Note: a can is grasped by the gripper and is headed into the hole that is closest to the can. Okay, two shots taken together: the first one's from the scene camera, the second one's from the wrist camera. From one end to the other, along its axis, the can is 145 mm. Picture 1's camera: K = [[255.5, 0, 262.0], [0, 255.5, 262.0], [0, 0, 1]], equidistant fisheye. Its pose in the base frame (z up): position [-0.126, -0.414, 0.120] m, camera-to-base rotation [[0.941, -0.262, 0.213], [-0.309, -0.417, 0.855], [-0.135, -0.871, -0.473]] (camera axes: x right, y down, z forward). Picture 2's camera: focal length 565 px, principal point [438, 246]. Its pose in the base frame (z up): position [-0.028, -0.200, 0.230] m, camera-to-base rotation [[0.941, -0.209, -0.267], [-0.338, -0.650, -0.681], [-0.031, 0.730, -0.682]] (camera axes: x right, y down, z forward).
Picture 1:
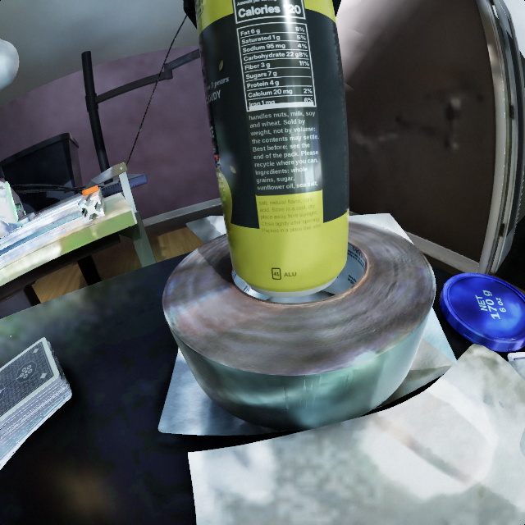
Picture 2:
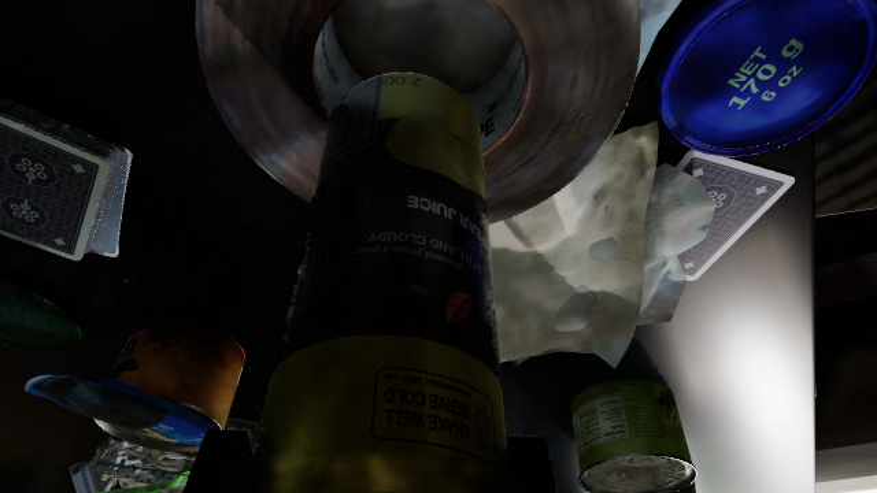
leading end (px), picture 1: [290, 268]
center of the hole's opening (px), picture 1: [297, 261]
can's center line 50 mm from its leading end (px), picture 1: [282, 167]
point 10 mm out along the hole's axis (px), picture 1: [296, 245]
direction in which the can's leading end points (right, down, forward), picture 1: [0.11, 0.87, 0.48]
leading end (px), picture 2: [405, 129]
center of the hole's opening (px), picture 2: [418, 84]
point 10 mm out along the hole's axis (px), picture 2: [417, 99]
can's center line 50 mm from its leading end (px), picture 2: [399, 225]
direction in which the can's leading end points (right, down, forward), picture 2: [0.00, -0.74, 0.68]
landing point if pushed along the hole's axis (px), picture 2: [406, 121]
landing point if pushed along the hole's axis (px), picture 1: [290, 277]
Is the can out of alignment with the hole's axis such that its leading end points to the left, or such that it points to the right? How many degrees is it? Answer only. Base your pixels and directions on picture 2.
left, 1.7°
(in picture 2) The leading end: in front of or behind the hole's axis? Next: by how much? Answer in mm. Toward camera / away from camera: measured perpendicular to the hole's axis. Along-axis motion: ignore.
behind, 16.6 mm
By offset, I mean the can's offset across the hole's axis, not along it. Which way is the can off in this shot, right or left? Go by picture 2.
It's off to the left.
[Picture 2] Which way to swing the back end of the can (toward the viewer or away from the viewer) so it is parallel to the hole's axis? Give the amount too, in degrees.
toward, 0.3°
